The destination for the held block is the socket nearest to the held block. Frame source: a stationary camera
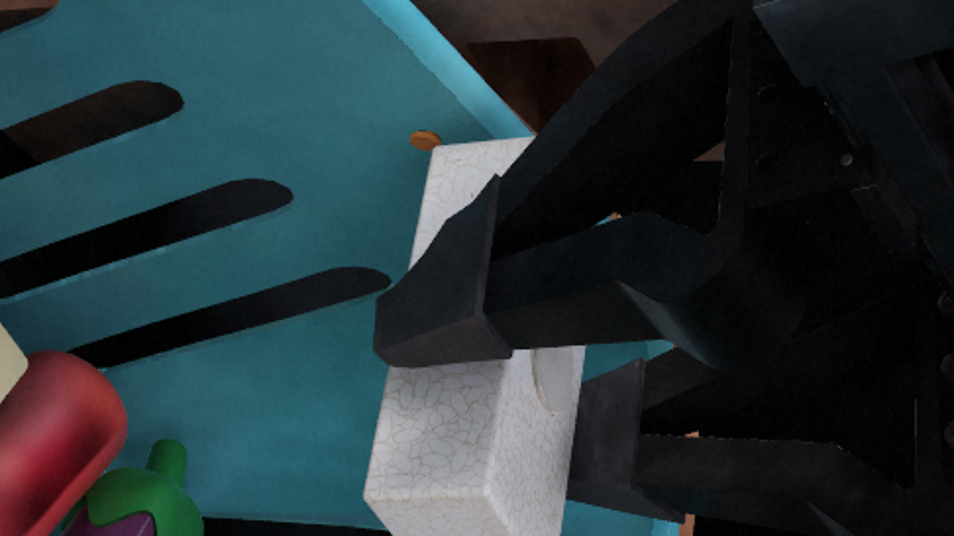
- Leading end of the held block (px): (518, 196)
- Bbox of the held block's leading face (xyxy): [431, 132, 600, 253]
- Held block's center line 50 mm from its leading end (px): (477, 444)
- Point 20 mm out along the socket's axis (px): (533, 189)
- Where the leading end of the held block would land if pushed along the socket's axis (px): (539, 97)
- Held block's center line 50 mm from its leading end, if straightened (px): (462, 460)
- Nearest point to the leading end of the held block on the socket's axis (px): (533, 191)

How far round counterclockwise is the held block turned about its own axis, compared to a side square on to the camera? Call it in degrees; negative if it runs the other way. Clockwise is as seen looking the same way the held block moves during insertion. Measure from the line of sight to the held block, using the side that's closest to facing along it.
+24

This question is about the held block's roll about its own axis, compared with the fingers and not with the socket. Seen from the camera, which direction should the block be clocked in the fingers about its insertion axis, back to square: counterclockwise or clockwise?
counterclockwise

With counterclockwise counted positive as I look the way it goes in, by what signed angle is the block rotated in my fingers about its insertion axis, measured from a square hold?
-12°

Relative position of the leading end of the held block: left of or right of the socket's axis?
Left

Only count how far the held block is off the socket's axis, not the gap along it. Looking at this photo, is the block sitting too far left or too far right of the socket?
It's sitting too far left.

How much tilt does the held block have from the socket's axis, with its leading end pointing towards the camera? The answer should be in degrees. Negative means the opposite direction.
-9

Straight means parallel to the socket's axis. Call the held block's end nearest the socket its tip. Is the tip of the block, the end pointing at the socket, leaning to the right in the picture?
No

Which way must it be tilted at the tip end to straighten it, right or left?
right

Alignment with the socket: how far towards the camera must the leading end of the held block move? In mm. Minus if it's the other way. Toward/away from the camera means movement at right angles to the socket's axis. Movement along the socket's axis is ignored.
+3.0
